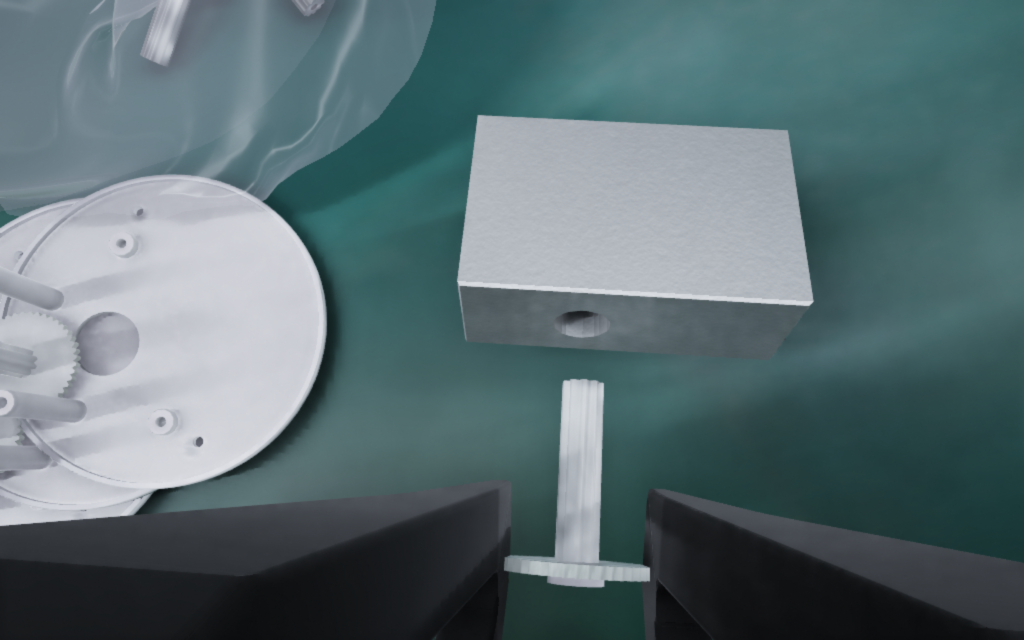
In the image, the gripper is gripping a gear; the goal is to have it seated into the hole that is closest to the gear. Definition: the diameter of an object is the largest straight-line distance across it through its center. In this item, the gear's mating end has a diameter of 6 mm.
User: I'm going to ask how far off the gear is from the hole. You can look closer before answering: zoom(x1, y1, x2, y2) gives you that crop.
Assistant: zoom(370, 240, 770, 640)
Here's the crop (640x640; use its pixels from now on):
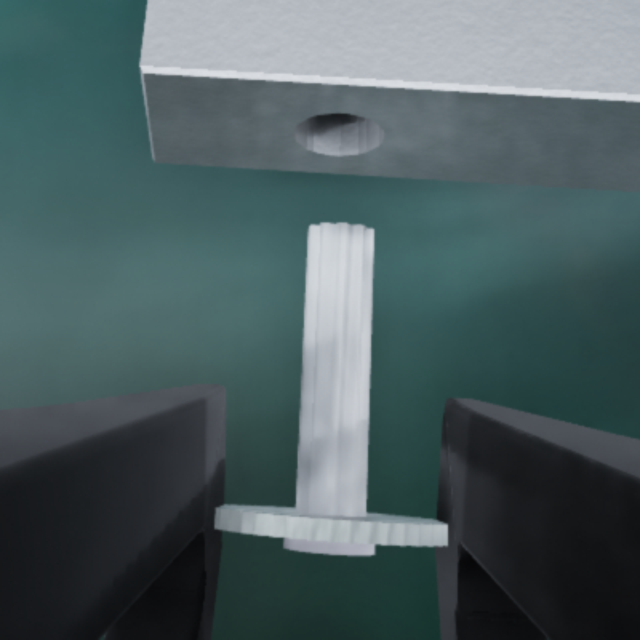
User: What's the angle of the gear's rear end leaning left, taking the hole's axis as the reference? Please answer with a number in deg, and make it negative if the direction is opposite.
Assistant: 1
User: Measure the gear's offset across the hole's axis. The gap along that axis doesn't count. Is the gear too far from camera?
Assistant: Yes
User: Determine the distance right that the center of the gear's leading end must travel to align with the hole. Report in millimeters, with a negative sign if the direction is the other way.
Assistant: -0.4
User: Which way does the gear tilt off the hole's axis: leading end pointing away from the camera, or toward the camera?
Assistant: toward
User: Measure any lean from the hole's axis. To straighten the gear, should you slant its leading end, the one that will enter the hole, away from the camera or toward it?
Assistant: away
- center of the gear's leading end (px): (341, 229)
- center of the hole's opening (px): (338, 135)
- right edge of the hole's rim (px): (384, 136)
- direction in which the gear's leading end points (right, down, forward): [0.06, -0.96, 0.28]
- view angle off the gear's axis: 78°
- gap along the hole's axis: 7.2 mm
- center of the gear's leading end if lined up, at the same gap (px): (336, 208)
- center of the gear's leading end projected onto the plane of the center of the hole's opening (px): (342, 158)
